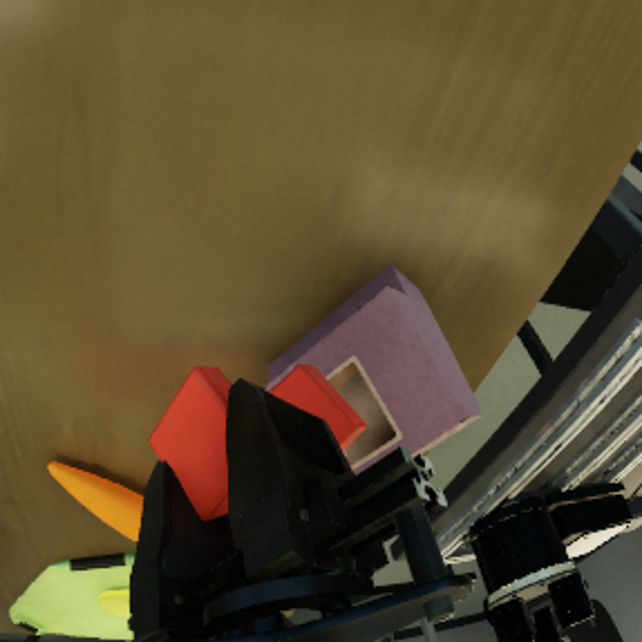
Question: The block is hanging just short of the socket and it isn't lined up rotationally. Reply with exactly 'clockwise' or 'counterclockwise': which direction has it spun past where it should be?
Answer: counterclockwise
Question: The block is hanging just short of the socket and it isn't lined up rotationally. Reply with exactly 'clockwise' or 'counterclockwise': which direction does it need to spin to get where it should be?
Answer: clockwise
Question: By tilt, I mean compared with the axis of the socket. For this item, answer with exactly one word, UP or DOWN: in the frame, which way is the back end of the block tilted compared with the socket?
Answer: DOWN
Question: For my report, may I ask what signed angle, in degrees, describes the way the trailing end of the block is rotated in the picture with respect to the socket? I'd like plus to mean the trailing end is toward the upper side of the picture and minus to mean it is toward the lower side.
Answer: -3°
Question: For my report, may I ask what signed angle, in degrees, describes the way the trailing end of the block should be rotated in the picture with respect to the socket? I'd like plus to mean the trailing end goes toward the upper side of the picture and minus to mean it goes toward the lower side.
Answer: +3°
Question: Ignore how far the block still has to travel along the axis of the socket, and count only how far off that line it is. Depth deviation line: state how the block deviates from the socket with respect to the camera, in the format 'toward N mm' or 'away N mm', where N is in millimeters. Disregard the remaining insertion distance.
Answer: toward 4 mm
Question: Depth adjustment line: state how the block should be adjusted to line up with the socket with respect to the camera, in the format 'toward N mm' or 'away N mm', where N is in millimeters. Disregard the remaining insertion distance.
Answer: away 4 mm
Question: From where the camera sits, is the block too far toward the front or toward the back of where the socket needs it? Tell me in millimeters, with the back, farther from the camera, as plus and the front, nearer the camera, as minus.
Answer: -4 mm
